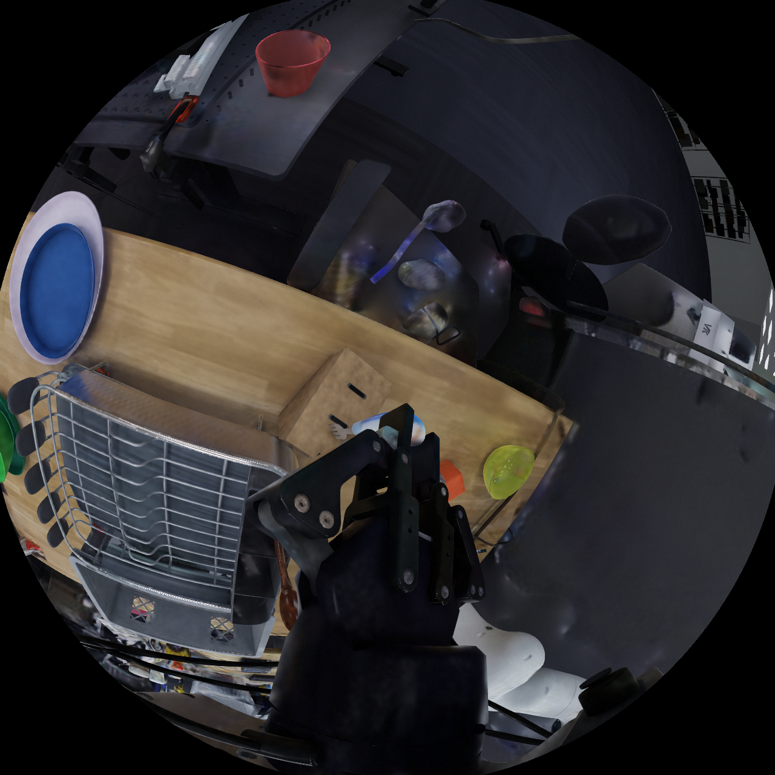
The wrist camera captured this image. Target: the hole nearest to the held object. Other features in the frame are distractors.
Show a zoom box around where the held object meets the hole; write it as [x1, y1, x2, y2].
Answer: [290, 370, 390, 470]
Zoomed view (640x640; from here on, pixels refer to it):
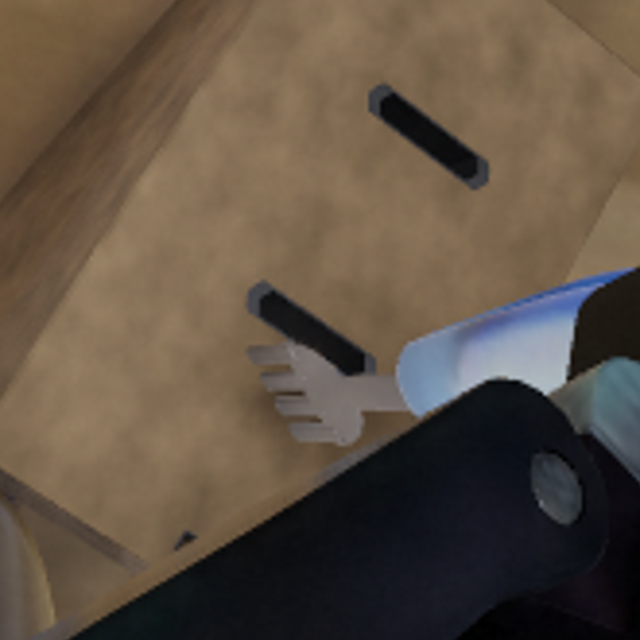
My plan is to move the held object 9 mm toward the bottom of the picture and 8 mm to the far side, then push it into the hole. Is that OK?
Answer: No. That move goes the wrong way. Twist the held object 27° counterclockwise, as seen from its tail end. Shift the held object 9 mm toward the top of the picture and 8 mm to the far side. Then guide it straight in.
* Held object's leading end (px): (272, 393)
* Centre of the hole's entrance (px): (312, 335)
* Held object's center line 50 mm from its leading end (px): (403, 390)
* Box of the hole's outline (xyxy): [258, 291, 364, 377]
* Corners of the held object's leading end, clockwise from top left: (243, 350), (250, 345), (302, 436), (294, 441)
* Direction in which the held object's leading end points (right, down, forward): [-0.54, 0.15, 0.83]
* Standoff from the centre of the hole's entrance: 1 mm
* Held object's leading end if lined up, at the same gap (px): (315, 334)
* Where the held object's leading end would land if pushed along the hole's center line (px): (270, 393)
